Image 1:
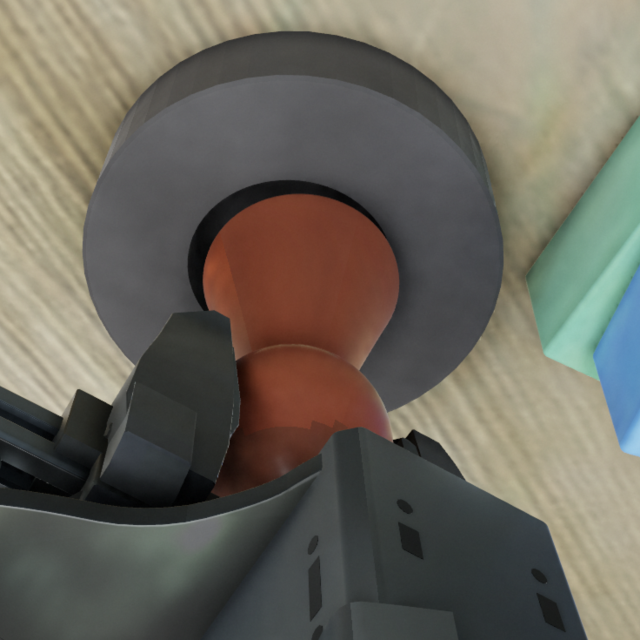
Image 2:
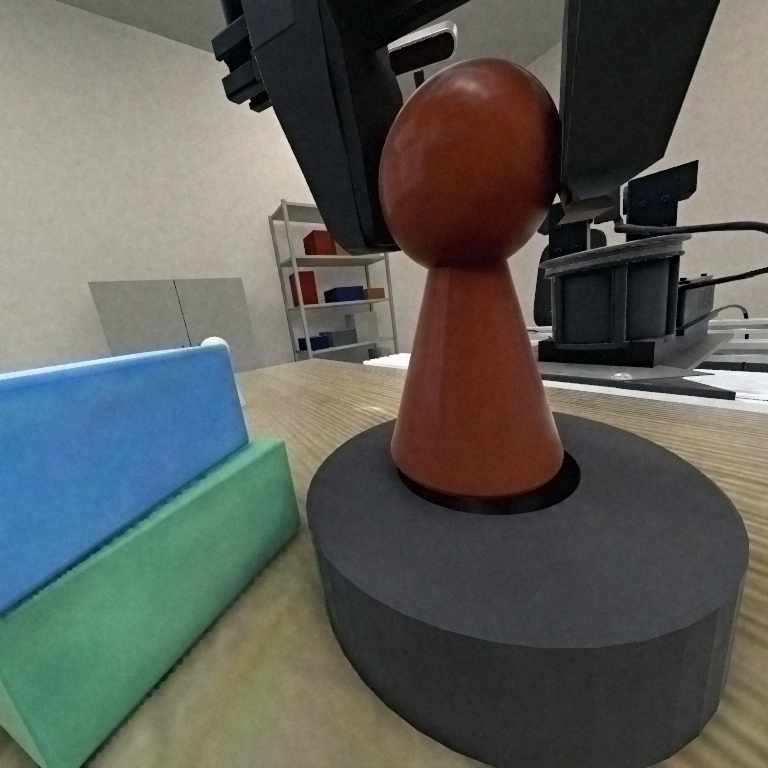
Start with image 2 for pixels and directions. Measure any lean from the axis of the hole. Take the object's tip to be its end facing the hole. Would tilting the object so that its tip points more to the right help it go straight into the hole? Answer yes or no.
yes
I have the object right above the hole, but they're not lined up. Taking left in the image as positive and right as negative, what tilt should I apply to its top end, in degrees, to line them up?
2°
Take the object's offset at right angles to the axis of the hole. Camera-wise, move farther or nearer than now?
Farther
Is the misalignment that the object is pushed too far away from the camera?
No
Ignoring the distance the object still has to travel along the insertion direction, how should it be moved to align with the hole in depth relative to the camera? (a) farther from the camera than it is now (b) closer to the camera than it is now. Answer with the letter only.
a
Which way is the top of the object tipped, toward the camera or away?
toward
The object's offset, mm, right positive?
-2.2 mm
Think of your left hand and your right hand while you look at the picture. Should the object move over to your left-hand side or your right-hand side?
It should move over to the right-hand side.
